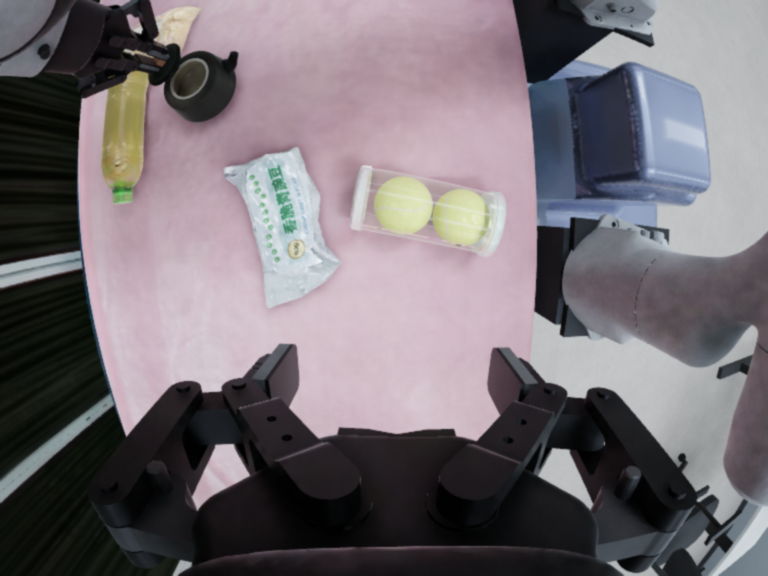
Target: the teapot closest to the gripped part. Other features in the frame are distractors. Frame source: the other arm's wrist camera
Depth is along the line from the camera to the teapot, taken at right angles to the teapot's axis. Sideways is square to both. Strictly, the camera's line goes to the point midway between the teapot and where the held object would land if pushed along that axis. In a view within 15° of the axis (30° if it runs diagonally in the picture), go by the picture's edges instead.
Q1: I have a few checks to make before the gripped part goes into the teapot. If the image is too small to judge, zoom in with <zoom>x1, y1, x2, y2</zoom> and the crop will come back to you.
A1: <zoom>100, 10, 220, 130</zoom>
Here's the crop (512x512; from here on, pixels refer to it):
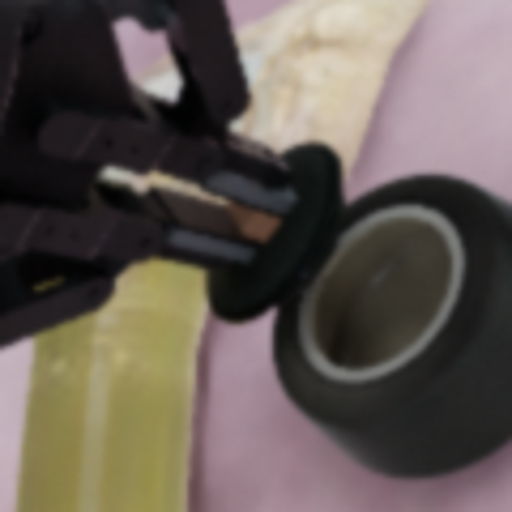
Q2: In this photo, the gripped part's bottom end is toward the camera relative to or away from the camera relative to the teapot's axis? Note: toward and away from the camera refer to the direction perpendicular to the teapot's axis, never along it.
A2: Away
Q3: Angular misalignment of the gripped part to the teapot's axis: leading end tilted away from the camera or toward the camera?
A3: Toward
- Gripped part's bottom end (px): (298, 244)
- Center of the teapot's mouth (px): (378, 291)
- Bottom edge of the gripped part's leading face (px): (262, 304)
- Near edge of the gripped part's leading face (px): (326, 265)
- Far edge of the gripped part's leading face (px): (273, 224)
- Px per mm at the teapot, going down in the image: 3.4
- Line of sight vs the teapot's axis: 39 deg
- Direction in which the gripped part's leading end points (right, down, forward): [0.24, -0.12, 0.96]
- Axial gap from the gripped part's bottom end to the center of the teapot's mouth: 7.4 mm
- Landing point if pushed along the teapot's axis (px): (311, 252)
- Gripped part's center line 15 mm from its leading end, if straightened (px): (273, 227)
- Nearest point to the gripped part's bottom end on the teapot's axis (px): (366, 283)
